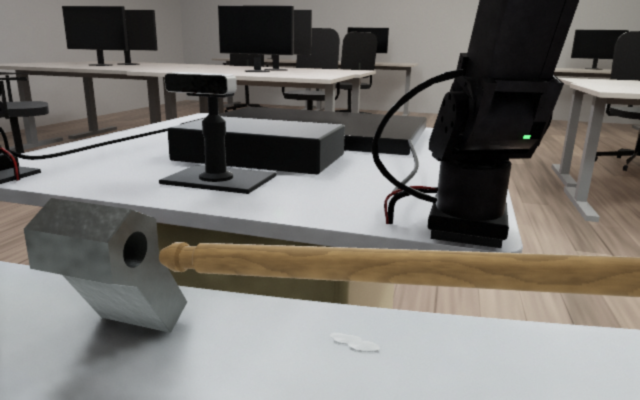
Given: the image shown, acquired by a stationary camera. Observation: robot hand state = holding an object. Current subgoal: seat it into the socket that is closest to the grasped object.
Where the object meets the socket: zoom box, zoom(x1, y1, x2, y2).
zoom(90, 200, 260, 370)
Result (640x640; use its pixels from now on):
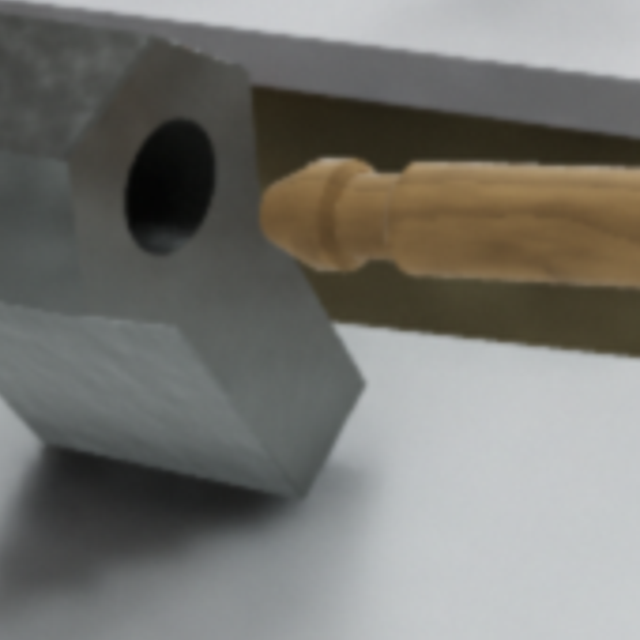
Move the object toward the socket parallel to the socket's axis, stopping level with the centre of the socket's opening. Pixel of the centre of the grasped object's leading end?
[176, 194]
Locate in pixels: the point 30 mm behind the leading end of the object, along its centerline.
[575, 224]
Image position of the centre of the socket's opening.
[171, 186]
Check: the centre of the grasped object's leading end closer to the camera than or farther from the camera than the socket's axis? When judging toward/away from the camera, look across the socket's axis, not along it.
farther
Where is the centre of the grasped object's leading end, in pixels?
[278, 212]
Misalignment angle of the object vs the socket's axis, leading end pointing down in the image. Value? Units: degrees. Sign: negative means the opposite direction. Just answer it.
+5.9
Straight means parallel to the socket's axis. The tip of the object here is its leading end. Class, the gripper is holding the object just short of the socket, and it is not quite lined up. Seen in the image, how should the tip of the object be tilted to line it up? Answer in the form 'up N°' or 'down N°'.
up 5.9°
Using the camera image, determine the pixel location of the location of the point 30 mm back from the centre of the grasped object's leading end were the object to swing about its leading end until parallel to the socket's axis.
[577, 262]
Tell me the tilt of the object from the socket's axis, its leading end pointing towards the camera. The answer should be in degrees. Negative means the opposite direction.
-3.1
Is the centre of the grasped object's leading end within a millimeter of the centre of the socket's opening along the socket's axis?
no
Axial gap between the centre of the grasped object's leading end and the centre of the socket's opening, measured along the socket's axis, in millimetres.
11.0 mm
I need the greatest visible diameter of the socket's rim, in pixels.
140 px
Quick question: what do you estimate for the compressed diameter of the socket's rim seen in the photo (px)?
86 px
